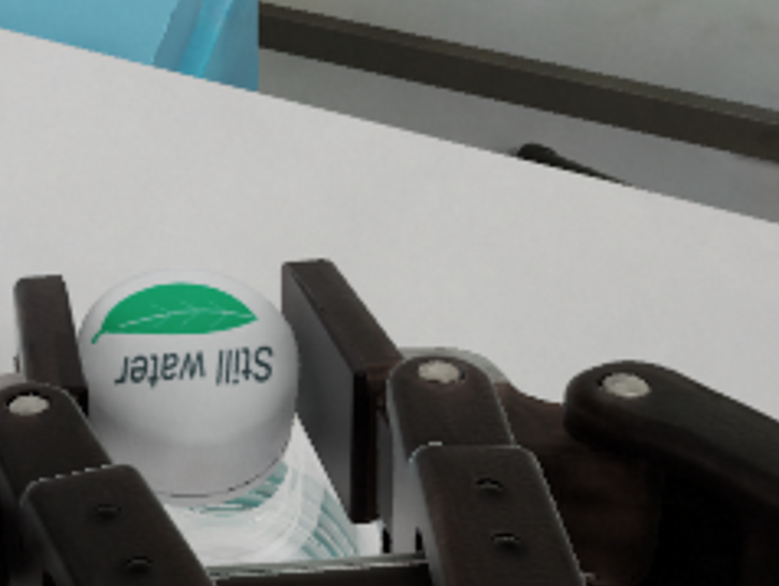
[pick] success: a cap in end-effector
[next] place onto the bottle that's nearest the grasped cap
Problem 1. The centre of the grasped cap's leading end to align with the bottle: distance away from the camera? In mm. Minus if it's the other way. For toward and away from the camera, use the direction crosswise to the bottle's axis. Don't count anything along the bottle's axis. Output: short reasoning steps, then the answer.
Leading end at (180, 412), bottle at (219, 446)
Gap along the axis ≈ 10.0 mm
Pushed straight on, it lands at (183, 434)
Its miss has a component of 13.8 px further from the camera
Scale that way ≈ 6.22 px/mm
Offset = 13.8 / 6.22 = 2.2 mm
Final answer: -2.2
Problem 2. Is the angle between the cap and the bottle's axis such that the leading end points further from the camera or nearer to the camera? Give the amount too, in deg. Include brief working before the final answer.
If it were straight, the cap would be seen about 20° from end-on
It's seen about 35° from end-on
Its rear end leans 35 - 20 = 15° further from the camera, so its leading end points nearer to the camera
Final answer: 15° nearer
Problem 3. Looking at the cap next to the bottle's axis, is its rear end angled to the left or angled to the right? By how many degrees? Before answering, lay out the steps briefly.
Leading end at (180, 412)
10 mm back along its center line: (184, 372)
If it were straight, that would be at (177, 387)
The difference has a component of 8.3 px to the right
At about 7.04 px/mm, that's 8.3 / 7.04 = 1.2 mm
Its rear end leans asin(1.2 / 10) = 7° that way, so its leading end points to the left
Final answer: 7° right
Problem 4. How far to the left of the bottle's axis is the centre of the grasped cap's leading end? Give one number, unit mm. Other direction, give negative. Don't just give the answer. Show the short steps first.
Leading end at (180, 412), bottle at (219, 446)
Gap along the axis ≈ 10.0 mm
Pushed straight on, it lands at (183, 434)
Its miss has a component of 35.0 px to the left
Scale that way ≈ 6.55 px/mm
Offset = 35.0 / 6.55 = 5.3 mm
Final answer: +5.3
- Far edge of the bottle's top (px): (211, 368)
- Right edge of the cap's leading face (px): (291, 411)
